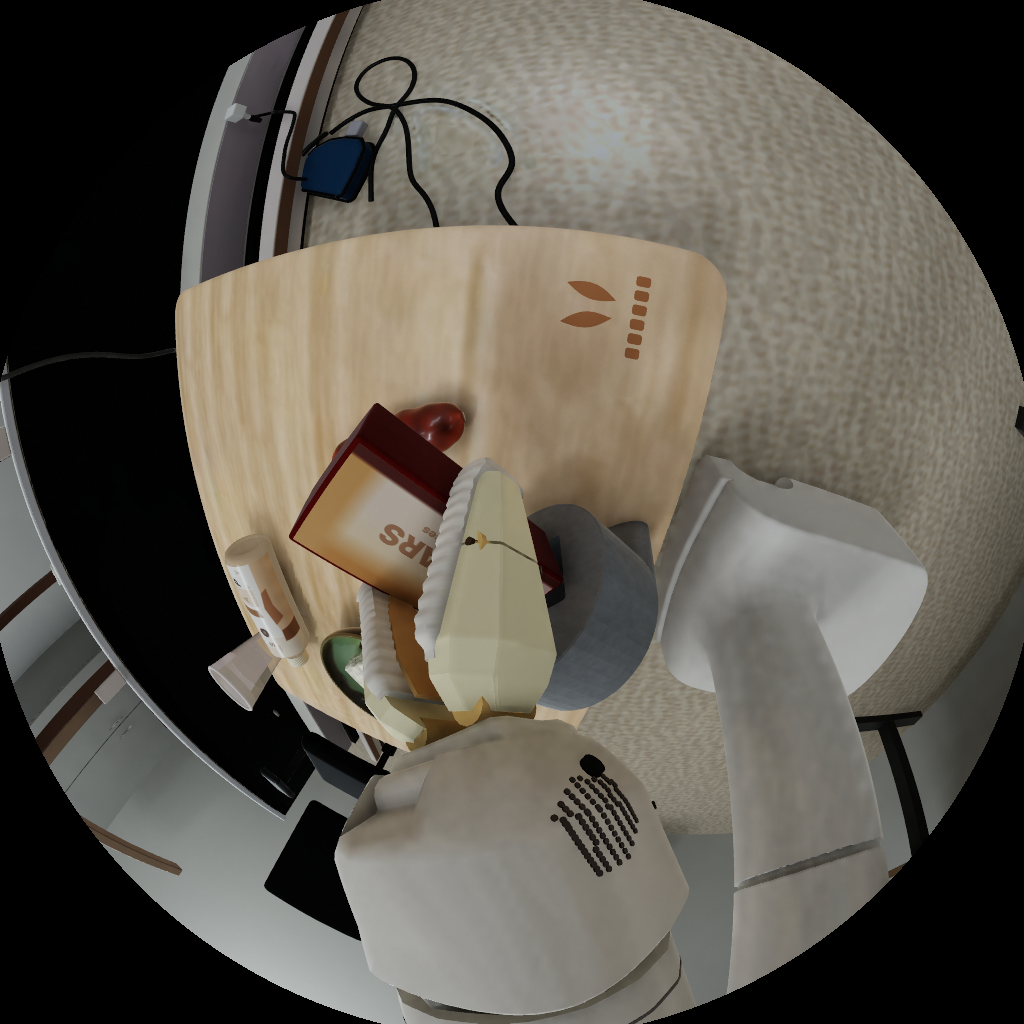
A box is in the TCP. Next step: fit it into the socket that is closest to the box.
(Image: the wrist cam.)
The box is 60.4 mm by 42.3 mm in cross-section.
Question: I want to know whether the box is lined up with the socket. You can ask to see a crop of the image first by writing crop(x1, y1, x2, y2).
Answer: crop(250, 400, 640, 790)
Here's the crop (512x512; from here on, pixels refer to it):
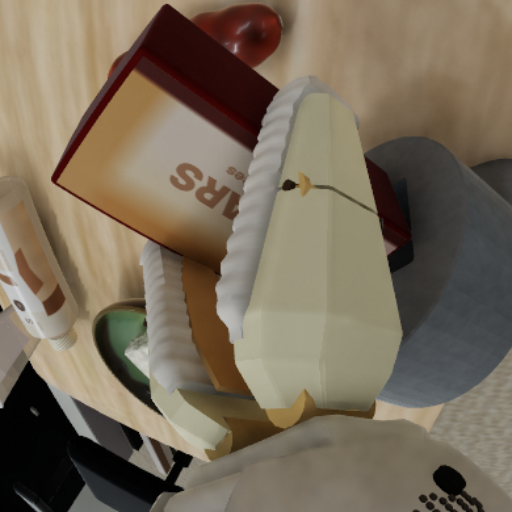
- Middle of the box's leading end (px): (348, 245)
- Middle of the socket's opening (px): (354, 249)
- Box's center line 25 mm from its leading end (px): (306, 219)
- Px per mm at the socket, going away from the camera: 1.3
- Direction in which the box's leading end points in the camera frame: [0.69, 0.53, 0.50]
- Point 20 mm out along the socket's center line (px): (320, 228)
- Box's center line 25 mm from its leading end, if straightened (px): (304, 219)
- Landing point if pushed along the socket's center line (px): (354, 248)

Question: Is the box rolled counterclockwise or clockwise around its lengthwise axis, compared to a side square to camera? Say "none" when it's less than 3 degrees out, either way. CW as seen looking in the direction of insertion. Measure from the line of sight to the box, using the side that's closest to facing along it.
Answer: Clockwise

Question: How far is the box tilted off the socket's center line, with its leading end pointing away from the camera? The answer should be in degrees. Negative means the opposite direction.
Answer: +4.0

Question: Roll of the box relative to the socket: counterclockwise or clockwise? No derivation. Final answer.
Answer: Counterclockwise

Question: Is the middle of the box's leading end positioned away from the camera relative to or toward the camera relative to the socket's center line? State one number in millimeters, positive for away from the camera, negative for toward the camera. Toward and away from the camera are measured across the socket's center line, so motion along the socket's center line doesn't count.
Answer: +0.4

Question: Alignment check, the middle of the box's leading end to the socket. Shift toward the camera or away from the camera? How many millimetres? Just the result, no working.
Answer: Toward, 0.4 mm
